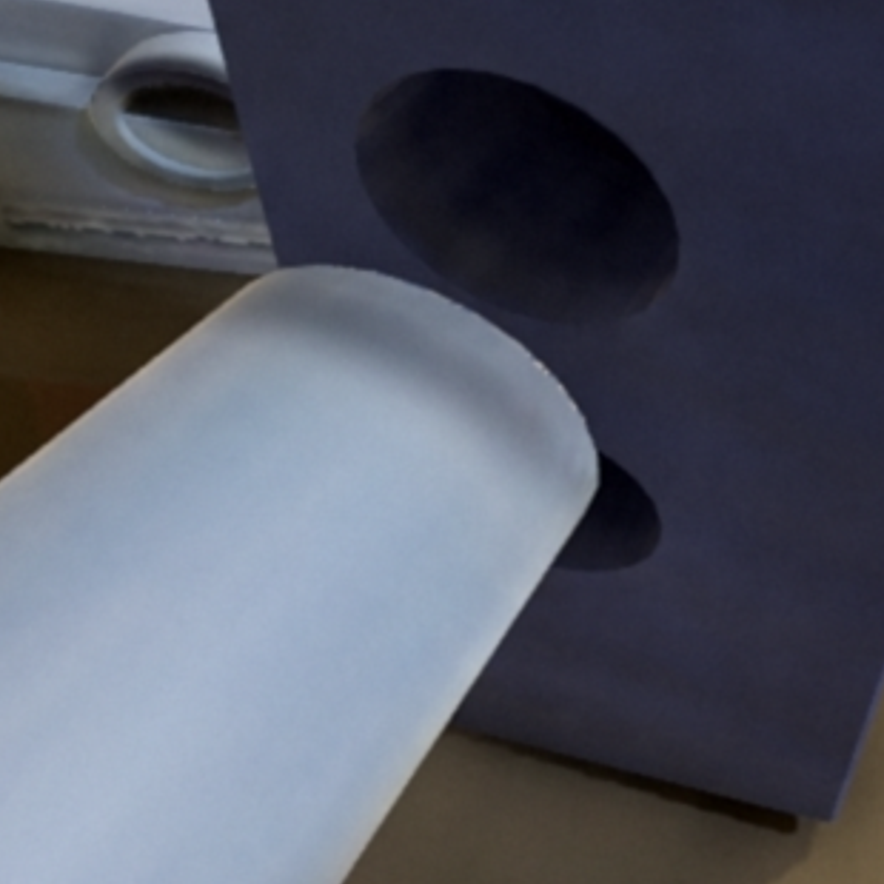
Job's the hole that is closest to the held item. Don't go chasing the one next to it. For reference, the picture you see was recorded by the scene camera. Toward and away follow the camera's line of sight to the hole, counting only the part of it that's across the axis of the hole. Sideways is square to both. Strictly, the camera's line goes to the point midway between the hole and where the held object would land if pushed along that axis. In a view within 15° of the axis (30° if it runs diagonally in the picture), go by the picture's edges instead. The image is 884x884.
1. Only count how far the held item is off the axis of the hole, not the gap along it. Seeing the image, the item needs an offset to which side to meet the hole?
The left
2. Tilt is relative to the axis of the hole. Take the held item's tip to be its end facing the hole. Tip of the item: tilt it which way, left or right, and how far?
3° to the left
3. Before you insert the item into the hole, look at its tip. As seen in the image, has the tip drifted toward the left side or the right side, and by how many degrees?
The right side, 3 degrees
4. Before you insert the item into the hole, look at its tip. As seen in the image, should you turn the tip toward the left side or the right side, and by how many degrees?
The left side, 3 degrees
